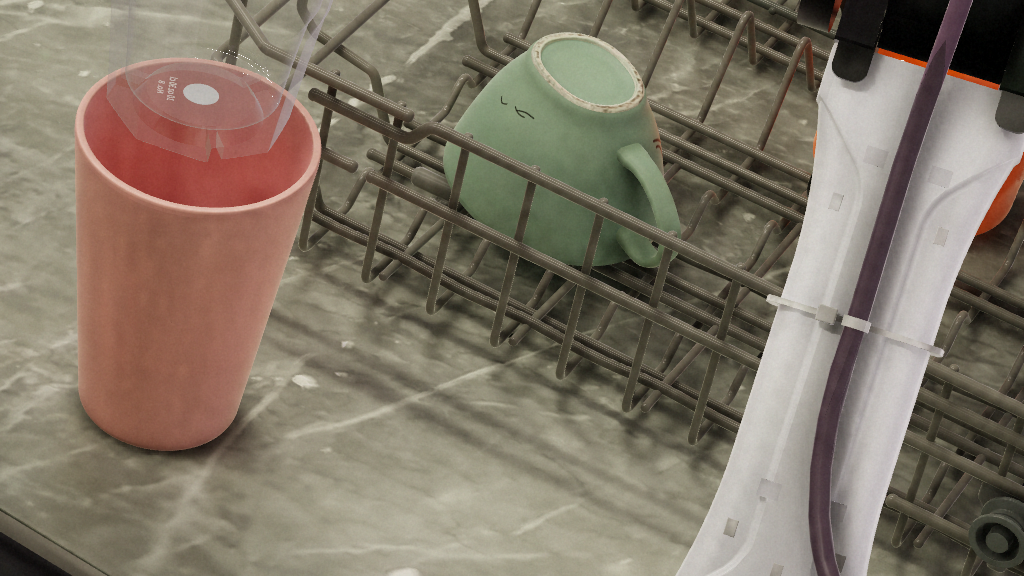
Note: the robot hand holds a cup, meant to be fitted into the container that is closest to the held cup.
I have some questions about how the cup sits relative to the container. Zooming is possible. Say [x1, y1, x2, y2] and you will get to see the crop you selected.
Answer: [10, 0, 410, 400]
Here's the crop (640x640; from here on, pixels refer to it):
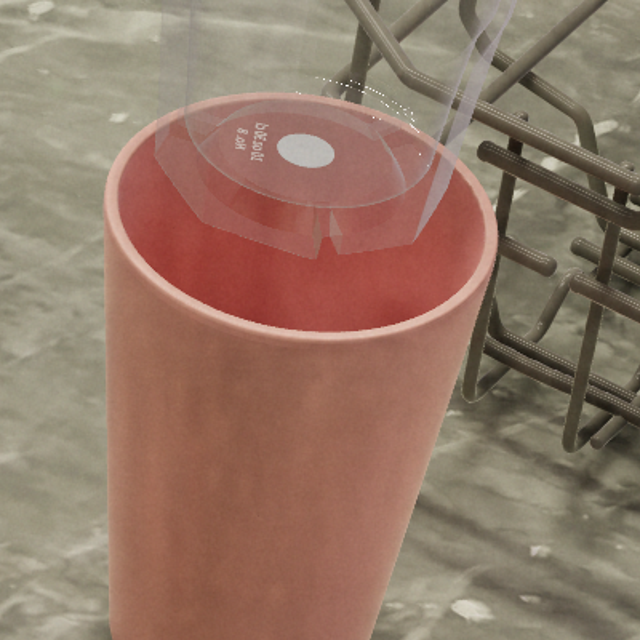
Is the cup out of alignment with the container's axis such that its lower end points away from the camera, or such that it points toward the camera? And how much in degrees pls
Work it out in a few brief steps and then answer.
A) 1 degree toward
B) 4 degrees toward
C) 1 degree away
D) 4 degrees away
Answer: If it were straight, the cup would be seen about 52° from end-on
It's seen about 56° from end-on
Its back end leans 56 - 52 = 4° away from the camera, so its lower end points toward the camera
=> B
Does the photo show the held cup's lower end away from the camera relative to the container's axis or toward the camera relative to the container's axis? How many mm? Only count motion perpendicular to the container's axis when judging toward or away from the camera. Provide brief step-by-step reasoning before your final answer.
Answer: Lower end at (301,173), container at (302,212)
Gap along the axis ≈ 3.2 mm
Pushed straight in, it lands at (299,184)
Its miss has a component of 27.0 px away from the camera
Scale that way ≈ 2.76 px/mm
Offset = 27.0 / 2.76 = 9.8 mm
=> Away, 9.8 mm
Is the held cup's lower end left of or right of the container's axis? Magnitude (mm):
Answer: Left, 1.6 mm
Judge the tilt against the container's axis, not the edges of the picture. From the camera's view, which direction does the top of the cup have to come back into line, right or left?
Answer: Left
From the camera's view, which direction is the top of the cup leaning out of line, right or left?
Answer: Right
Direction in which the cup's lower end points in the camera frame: [-0.21, 0.79, 0.58]
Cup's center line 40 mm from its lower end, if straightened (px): (323,30)
